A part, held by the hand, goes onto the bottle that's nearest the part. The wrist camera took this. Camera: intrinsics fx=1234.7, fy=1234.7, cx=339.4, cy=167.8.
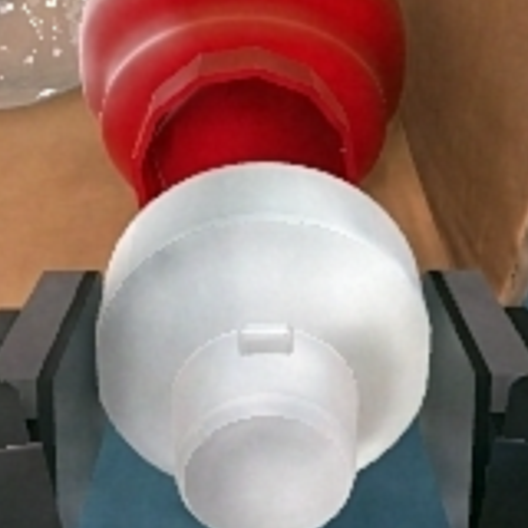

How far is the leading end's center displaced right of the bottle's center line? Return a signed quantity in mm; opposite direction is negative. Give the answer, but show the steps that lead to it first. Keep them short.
Leading end at [263, 301], bottle at [245, 177]
Gap along the axis ≈ 34.7 mm
Pushed straight on, it lands at [259, 205]
Its miss has a component of 13.4 px right
Scale that way ≈ 6.35 px/mm
Offset = 13.4 / 6.35 = 2.1 mm
So: +2.1

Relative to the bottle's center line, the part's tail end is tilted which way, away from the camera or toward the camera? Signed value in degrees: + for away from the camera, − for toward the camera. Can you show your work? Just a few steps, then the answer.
Leading end at [263, 301]
30 mm back along its center line: [265, 448]
If it were straight, that would be at [268, 421]
The difference has a component of 28.4 px away from the camera
At about 7.91 px/mm, that's 28.4 / 7.91 = 3.6 mm
Its tail end leans asin(3.6 / 30) = 7° that way, so its leading end points toward the camera
So: +7

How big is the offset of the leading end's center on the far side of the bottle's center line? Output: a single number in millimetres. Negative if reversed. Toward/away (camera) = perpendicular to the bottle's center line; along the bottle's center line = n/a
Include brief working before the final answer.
Leading end at [263, 301], bottle at [245, 177]
Gap along the axis ≈ 34.7 mm
Pushed straight on, it lands at [259, 205]
Its miss has a component of 28.9 px away from the camera
Scale that way ≈ 5.93 px/mm
Offset = 28.9 / 5.93 = 4.9 mm
So: +4.9

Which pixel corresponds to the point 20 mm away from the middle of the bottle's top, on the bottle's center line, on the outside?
[246, 225]

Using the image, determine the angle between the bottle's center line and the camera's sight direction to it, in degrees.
20°

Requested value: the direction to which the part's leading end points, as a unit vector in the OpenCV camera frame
[-0.06, -0.45, 0.89]

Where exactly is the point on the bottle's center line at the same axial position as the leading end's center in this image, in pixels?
[246, 268]
